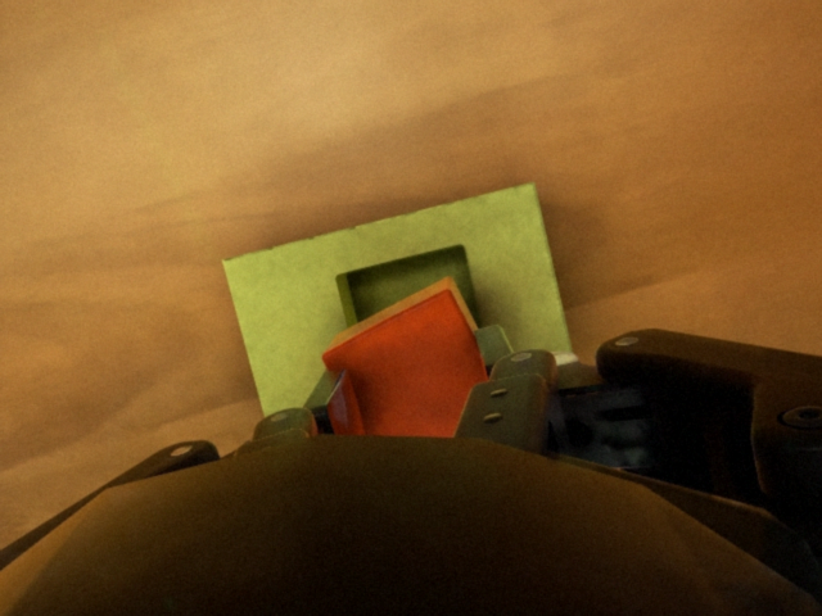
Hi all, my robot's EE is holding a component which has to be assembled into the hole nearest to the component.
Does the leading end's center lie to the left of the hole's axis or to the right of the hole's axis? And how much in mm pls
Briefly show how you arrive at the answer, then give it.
Leading end at [421, 361], hole at [413, 323]
Gap along the axis ≈ 1.3 mm
Pushed straight in, it lands at [422, 360]
Its miss has a component of 8.7 px to the right
Scale that way ≈ 3.47 px/mm
Offset = 8.7 / 3.47 = 2.5 mm
Answer: right, 2.5 mm

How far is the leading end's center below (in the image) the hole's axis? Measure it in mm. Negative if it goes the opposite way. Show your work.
Leading end at [421, 361], hole at [413, 323]
Gap along the axis ≈ 1.3 mm
Pushed straight in, it lands at [422, 360]
Its miss has a component of 36.9 px toward the bottom of the picture
Scale that way ≈ 3.43 px/mm
Offset = 36.9 / 3.43 = 10.8 mm
Answer: 10.8

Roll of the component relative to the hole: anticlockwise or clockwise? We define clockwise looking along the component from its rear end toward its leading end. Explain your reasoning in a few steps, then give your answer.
Across its leading end, its midline runs from [364, 390] to [480, 331]
Matched to the hole, that would run from [358, 375] to [486, 346]
So it's rolled about 14° anticlockwise
Answer: anticlockwise

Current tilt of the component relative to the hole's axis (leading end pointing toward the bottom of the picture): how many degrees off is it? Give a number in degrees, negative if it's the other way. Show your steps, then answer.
Leading end at [421, 361]
20 mm back along its center line: [419, 378]
If it were straight, that would be at [416, 376]
The difference has a component of 2.4 px toward the bottom of the picture
At about 3.82 px/mm, that's 2.4 / 3.82 = 0.6 mm
Its rear end leans asin(0.6 / 20) = 2° that way, so its leading end points toward the top of the picture
Answer: -2

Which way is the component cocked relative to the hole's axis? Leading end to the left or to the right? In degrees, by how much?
left, 2 deg

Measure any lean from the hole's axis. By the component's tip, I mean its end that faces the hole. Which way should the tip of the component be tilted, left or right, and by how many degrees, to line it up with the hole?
Right, 2 degrees

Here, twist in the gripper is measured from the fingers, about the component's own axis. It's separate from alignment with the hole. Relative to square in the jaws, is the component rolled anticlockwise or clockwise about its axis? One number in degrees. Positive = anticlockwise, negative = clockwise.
13

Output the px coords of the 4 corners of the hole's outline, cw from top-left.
[333, 274], [463, 243], [493, 371], [365, 399]

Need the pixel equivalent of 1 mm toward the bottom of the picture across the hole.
3.5
